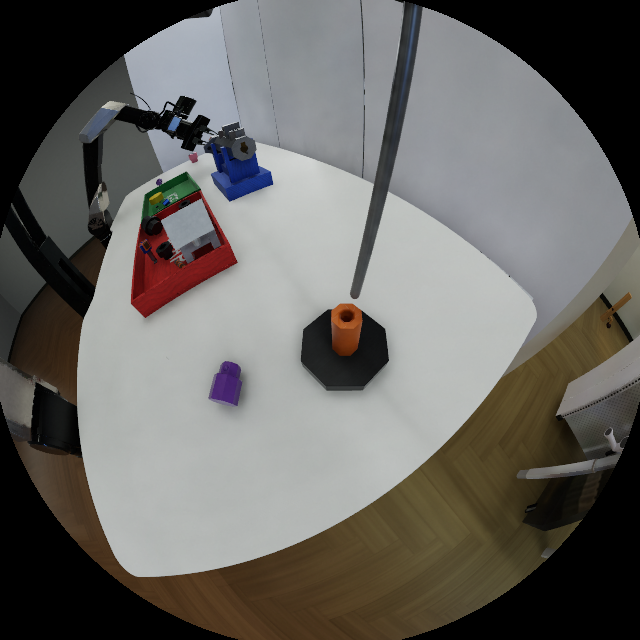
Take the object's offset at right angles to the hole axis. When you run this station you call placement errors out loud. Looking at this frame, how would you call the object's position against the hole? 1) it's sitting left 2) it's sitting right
2

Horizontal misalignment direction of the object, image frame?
right

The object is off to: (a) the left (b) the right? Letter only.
b

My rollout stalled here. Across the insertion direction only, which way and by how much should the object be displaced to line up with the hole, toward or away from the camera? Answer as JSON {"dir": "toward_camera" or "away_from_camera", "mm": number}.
{"dir": "toward_camera", "mm": 6.6}

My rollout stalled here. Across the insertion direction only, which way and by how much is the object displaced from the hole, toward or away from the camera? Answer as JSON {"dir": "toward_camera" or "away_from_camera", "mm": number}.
{"dir": "away_from_camera", "mm": 6.6}

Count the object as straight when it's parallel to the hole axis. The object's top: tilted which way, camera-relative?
Away from the camera.

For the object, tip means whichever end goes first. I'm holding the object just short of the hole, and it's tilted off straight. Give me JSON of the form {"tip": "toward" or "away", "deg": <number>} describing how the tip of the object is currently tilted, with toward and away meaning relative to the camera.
{"tip": "toward", "deg": 3}

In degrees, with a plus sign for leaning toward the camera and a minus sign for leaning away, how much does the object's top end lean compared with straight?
-3°

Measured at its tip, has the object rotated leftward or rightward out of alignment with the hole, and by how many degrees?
Leftward, 7°
